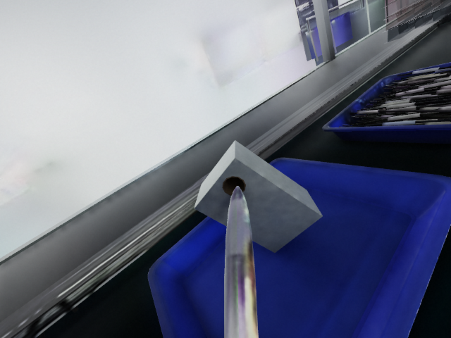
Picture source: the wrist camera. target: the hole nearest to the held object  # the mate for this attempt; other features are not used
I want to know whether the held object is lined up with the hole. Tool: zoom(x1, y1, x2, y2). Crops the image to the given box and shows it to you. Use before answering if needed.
zoom(180, 150, 280, 250)
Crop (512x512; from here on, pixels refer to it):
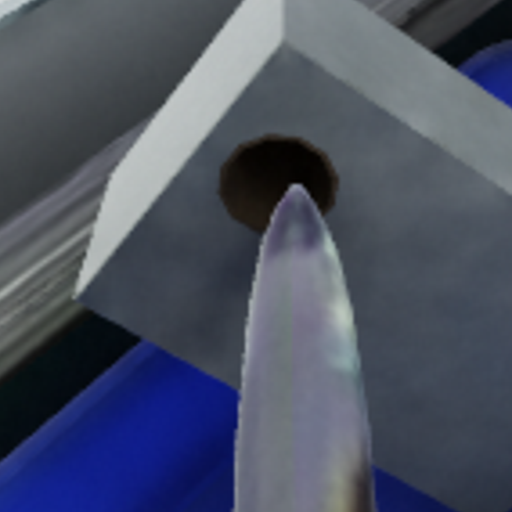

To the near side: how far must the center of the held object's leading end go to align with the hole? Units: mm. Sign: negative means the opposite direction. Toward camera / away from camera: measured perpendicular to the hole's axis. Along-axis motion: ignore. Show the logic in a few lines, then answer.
Leading end at (296, 188), hole at (278, 186)
Gap along the axis ≈ 3.3 mm
Pushed straight in, it lands at (296, 176)
Its miss has a component of 9.5 px to the near side
Scale that way ≈ 5.51 px/mm
Offset = 9.5 / 5.51 = 1.7 mm
Answer: -1.7

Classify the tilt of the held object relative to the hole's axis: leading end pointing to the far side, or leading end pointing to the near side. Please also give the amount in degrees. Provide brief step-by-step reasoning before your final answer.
If it were straight, the held object would be seen about 33° from end-on
It's seen about 37° from end-on
Its tail end leans 37 - 33 = 4° to the far side, so its leading end points to the near side
Answer: 4 degrees to the near side

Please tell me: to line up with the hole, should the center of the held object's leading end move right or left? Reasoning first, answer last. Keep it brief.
Leading end at (296, 188), hole at (278, 186)
Gap along the axis ≈ 3.3 mm
Pushed straight in, it lands at (296, 176)
Its miss has a component of 18.2 px right
Scale that way ≈ 6.54 px/mm
Offset = 18.2 / 6.54 = 2.8 mm
Answer: Left

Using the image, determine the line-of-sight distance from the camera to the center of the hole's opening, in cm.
14.2 cm
